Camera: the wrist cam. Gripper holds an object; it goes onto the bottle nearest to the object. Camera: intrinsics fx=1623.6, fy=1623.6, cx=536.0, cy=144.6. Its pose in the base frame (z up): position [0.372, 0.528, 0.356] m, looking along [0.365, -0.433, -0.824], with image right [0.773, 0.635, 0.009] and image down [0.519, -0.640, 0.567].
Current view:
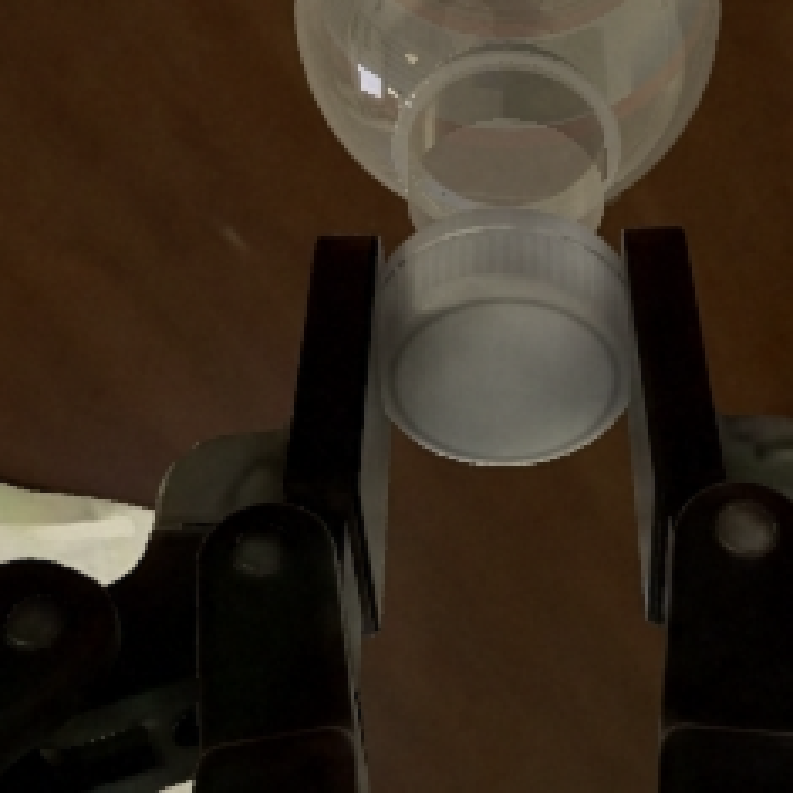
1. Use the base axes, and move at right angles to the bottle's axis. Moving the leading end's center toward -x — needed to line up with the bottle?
no
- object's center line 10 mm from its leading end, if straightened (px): (503, 367)
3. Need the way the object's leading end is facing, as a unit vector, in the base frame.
[-0.04, 0.03, -1.00]
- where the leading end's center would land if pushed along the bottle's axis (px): (505, 174)
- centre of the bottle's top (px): (506, 201)
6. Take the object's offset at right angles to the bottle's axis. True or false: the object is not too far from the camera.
True
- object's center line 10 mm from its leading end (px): (504, 370)
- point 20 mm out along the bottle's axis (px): (505, 305)
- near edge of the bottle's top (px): (507, 117)
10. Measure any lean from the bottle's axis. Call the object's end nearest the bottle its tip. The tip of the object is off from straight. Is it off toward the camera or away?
toward
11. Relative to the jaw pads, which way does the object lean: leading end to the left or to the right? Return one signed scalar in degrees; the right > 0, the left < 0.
0
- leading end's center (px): (504, 305)
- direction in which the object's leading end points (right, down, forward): [-0.02, -0.60, 0.80]
